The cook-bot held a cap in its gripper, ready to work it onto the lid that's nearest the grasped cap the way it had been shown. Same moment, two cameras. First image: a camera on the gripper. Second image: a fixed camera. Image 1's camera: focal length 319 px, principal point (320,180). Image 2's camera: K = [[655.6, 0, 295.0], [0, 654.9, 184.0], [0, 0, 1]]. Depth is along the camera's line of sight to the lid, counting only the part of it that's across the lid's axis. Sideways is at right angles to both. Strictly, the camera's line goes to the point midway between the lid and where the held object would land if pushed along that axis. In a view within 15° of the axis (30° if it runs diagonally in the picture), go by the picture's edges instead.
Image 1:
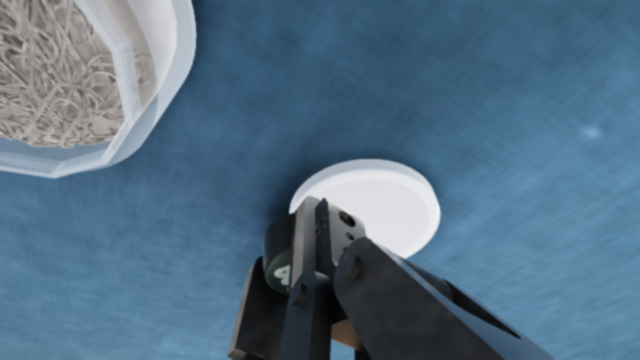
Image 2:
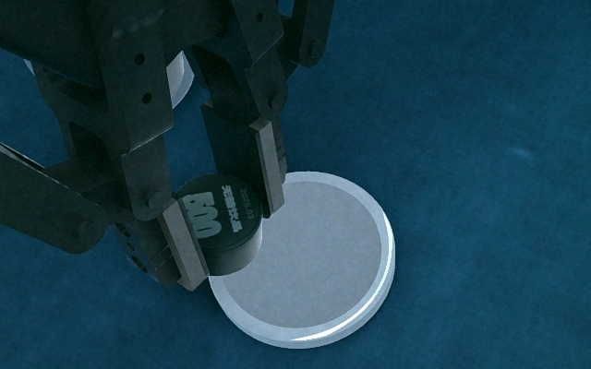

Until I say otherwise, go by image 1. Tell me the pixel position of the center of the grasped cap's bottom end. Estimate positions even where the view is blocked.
(299,238)
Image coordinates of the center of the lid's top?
(363,227)
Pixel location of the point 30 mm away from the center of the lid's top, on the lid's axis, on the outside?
(373,298)
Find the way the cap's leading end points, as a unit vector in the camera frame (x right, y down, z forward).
[-0.19, -0.60, 0.78]
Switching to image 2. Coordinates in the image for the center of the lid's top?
(299,249)
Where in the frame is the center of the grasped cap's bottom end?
(217,236)
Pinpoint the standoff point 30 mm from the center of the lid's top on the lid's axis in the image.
(285,200)
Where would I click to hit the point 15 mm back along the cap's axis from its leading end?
(215,210)
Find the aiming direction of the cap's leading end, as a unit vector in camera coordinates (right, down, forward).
[-0.05, 0.58, 0.81]
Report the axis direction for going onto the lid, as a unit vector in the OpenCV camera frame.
[0.13, 0.53, 0.83]
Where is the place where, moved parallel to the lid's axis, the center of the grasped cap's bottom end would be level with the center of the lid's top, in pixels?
(221,245)
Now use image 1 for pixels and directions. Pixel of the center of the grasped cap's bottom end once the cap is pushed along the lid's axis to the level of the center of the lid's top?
(299,226)
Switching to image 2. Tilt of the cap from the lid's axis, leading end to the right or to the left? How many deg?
Left, 11 degrees
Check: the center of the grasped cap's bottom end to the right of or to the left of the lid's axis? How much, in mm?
Left, 23 mm
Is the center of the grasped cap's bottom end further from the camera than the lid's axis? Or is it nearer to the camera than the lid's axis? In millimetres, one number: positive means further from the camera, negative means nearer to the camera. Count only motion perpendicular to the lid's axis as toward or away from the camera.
+12
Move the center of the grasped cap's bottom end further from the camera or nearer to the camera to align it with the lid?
Nearer
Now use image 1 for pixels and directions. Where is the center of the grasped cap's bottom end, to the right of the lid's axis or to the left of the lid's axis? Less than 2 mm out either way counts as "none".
Left
